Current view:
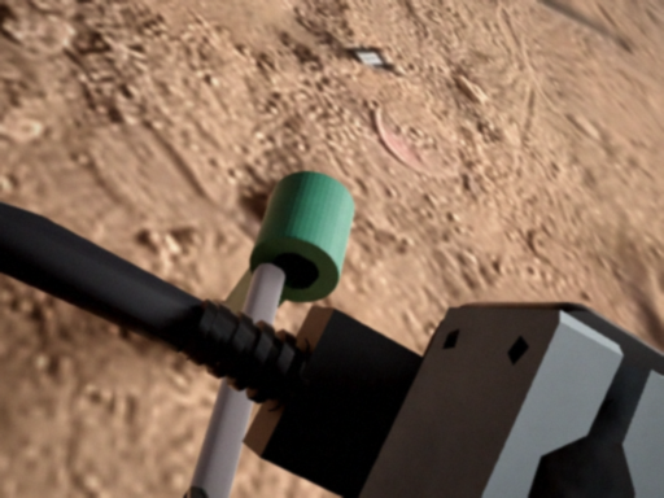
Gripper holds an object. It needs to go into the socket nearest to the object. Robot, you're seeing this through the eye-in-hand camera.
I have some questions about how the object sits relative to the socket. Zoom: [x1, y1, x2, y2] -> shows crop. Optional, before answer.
[210, 210, 360, 360]
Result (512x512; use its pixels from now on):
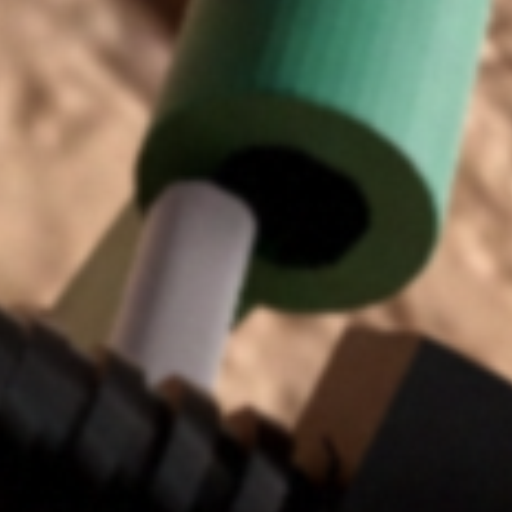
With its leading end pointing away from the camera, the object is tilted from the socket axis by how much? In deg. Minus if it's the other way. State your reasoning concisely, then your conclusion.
If it were straight, the object would be seen about 47° from end-on
It's seen about 43° from end-on
Its rear end leans 47 - 43 = 4° nearer to the camera, so its leading end points further from the camera
So: +4
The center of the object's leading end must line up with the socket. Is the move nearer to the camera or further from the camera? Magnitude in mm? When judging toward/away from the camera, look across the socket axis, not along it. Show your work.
Leading end at (201, 221), socket at (285, 208)
Gap along the axis ≈ 1.4 mm
Pushed straight in, it lands at (205, 210)
Its miss has a component of 24.6 px further from the camera
Scale that way ≈ 7.35 px/mm
Offset = 24.6 / 7.35 = 3.3 mm
So: nearer, 3.3 mm
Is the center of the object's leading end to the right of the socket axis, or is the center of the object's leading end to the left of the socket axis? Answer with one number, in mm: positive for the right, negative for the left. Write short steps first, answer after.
Leading end at (201, 221), socket at (285, 208)
Gap along the axis ≈ 1.4 mm
Pushed straight in, it lands at (205, 210)
Its miss has a component of 76.5 px to the left
Scale that way ≈ 10.72 px/mm
Offset = 76.5 / 10.72 = 7.1 mm
So: -7.1
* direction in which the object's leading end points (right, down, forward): [0.12, -0.64, 0.76]
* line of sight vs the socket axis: 46°
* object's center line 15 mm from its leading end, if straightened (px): (164, 338)
